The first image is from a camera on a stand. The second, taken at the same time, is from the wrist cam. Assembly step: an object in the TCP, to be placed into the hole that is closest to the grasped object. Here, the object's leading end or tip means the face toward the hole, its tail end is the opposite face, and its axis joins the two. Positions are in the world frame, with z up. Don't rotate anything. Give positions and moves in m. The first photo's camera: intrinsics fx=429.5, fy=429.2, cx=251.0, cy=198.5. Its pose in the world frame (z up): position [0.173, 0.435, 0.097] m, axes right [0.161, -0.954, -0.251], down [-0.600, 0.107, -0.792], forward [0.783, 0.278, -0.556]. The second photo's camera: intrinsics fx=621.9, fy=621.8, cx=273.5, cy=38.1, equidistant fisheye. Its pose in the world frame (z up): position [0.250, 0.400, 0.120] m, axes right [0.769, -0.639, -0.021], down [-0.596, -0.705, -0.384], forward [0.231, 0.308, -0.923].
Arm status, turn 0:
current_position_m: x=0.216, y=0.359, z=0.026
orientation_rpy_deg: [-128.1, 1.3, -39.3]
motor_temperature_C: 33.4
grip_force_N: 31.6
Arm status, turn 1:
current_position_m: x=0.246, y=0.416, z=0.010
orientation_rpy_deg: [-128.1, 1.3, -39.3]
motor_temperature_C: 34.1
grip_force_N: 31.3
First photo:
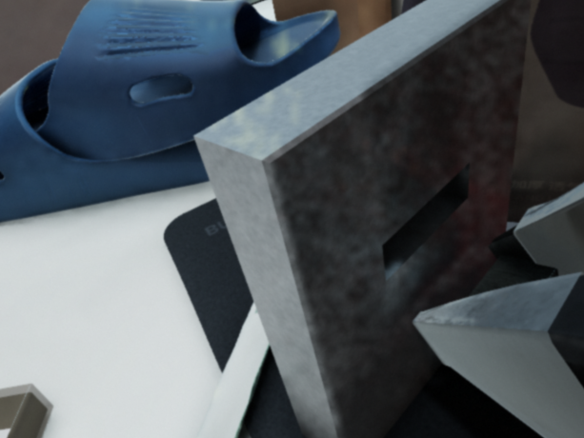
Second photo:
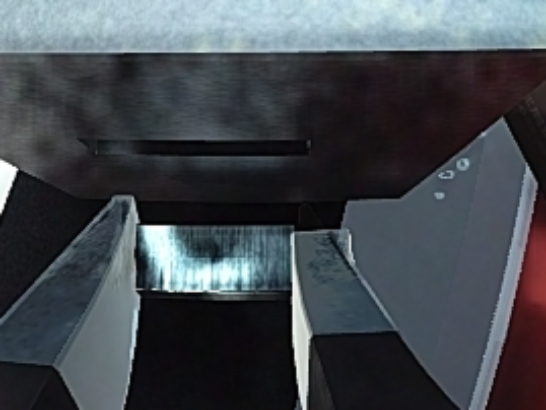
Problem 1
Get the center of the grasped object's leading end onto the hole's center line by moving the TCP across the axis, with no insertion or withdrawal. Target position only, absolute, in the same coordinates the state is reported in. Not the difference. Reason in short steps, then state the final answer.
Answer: Now at x=0.246, y=0.416, z=0.010
Move by x=0.000, y=0.000, z=0.021
x: 0.246 + 0.000 = 0.246
y: 0.416 + 0.000 = 0.416
z: 0.010 + 0.021 = 0.031
Answer: x=0.246, y=0.416, z=0.031
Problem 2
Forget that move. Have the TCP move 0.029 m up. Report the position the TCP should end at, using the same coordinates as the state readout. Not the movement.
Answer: x=0.246, y=0.416, z=0.039
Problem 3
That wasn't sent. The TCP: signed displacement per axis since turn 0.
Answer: x=0.030, y=0.057, z=-0.016
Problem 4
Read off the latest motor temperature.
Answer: 34.1 C
